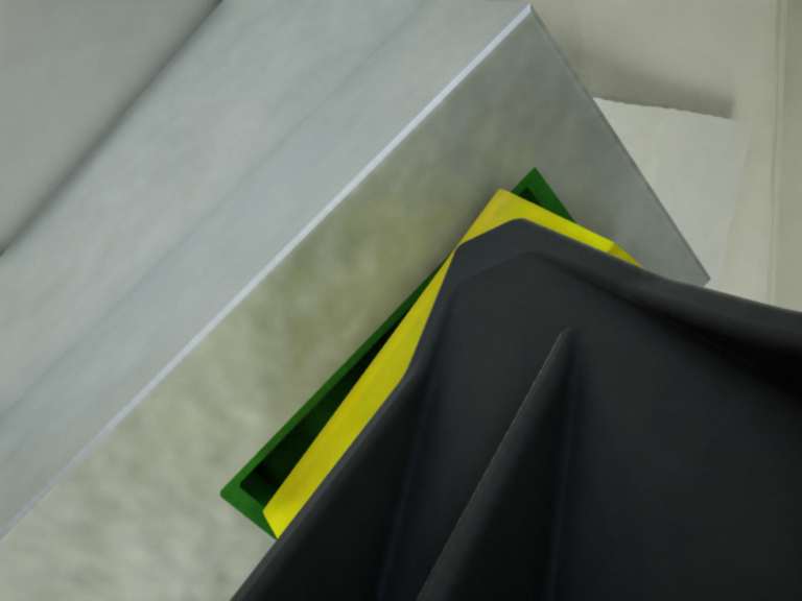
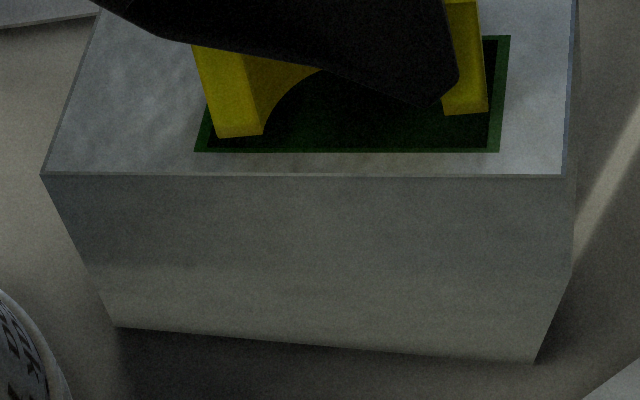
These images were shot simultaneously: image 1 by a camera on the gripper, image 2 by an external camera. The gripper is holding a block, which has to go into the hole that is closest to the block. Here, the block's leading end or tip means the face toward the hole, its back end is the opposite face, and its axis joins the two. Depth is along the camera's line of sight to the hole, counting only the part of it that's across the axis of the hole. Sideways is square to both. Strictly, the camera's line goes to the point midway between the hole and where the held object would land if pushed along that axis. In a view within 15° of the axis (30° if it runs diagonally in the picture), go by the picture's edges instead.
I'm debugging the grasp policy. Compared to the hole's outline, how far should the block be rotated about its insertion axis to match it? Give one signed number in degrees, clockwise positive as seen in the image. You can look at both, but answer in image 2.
9°

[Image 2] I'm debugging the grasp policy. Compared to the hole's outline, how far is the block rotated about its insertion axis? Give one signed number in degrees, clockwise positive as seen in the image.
-9°

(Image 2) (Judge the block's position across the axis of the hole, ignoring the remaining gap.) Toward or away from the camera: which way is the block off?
Away from the camera

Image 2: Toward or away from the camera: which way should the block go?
Toward the camera
